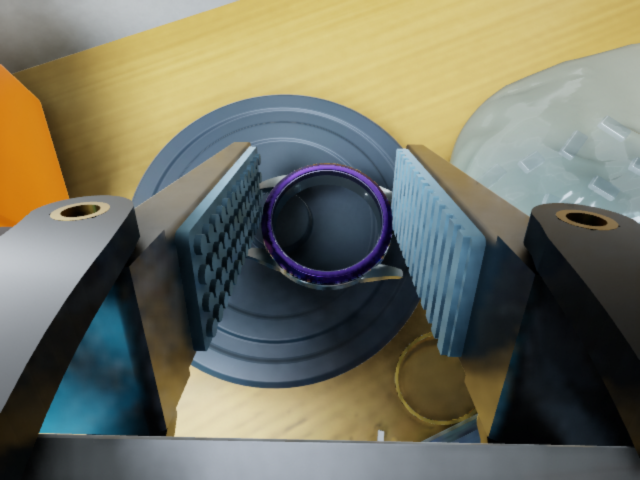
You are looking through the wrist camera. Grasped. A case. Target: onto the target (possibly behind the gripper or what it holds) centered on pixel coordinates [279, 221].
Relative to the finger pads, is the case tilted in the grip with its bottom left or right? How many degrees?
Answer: 0°
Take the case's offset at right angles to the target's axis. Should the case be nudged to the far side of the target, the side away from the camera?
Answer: Yes
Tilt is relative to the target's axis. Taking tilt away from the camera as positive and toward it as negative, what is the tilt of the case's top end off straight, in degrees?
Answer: +4°
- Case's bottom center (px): (326, 230)
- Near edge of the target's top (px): (300, 384)
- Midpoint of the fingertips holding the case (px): (327, 185)
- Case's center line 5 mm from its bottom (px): (326, 224)
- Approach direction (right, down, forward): [0.00, 0.31, 0.95]
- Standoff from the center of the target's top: 17 mm
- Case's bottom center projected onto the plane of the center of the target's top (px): (326, 246)
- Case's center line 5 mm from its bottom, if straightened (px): (326, 225)
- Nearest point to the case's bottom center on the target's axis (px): (273, 202)
